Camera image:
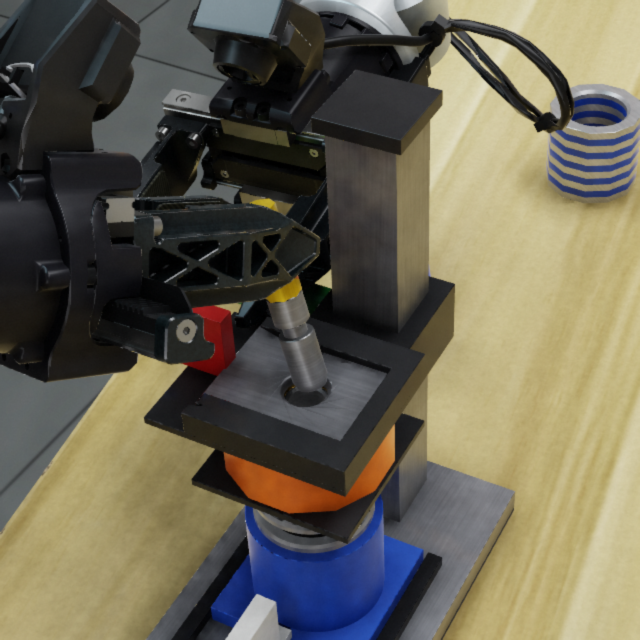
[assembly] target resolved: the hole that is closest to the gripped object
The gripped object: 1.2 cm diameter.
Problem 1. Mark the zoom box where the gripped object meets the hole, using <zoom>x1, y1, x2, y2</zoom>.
<zoom>240, 260, 430, 450</zoom>
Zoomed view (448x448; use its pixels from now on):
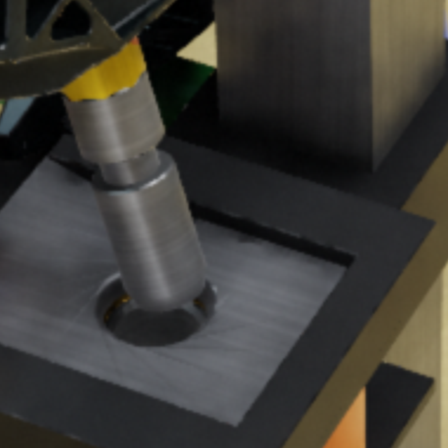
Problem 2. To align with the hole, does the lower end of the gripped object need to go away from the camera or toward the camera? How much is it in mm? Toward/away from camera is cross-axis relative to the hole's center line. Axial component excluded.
away, 0.5 mm
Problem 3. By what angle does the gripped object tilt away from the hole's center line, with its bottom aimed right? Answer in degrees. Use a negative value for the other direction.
+12.1
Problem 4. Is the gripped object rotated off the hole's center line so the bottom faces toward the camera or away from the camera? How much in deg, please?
toward, 14.7°
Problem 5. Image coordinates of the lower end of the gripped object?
(170,293)
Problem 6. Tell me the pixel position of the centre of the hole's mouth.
(154,303)
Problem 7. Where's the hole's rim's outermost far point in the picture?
(151,264)
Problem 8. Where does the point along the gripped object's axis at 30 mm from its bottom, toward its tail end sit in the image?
(112,109)
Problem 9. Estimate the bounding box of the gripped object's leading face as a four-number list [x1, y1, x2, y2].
[133, 272, 208, 314]
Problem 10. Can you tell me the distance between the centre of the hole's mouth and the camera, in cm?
47.2 cm
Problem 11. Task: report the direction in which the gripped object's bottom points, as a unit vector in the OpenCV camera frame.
[0.26, 0.86, 0.44]
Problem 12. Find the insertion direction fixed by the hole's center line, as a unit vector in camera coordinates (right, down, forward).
[0.04, 0.75, 0.66]
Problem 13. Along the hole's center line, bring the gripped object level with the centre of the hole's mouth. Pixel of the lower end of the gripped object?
(171,305)
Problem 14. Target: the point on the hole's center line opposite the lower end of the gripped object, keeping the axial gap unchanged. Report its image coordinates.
(153,292)
